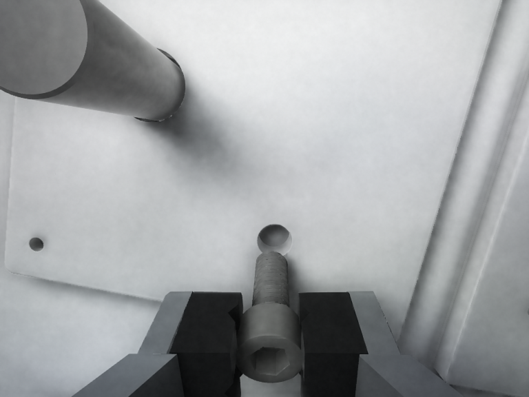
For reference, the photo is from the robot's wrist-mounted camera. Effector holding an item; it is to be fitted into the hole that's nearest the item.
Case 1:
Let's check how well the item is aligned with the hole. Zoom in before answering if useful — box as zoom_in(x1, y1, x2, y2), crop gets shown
zoom_in(190, 180, 390, 380)
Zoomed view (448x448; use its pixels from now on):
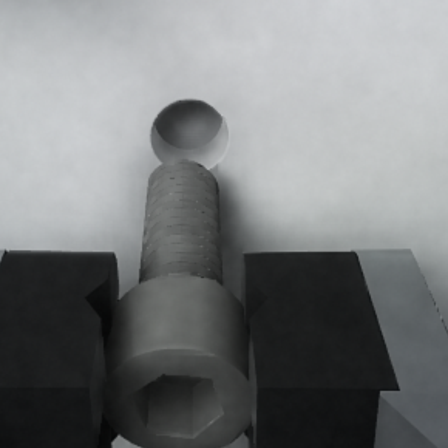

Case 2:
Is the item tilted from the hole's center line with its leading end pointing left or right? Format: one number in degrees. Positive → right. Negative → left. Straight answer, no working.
3

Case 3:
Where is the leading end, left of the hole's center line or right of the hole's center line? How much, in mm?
1.1 mm left

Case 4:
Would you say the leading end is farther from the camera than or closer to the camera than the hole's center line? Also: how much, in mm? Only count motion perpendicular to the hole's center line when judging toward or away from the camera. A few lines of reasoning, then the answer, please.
Leading end at (183, 187), hole at (189, 137)
Gap along the axis ≈ 2.5 mm
Pushed straight in, it lands at (183, 179)
Its miss has a component of 41.2 px farther from the camera
Scale that way ≈ 8.16 px/mm
Offset = 41.2 / 8.16 = 5.0 mm
So: 5.0 mm farther

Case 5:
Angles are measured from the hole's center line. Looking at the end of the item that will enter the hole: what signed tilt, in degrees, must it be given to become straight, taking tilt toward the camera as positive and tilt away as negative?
-16°

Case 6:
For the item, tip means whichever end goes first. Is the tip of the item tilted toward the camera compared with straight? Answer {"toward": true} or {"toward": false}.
{"toward": true}
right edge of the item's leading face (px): (219, 186)
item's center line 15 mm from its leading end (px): (181, 282)
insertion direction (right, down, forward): [0.01, -0.18, 0.98]
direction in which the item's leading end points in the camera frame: [0.04, -0.44, 0.90]
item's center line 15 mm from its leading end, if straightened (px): (185, 245)
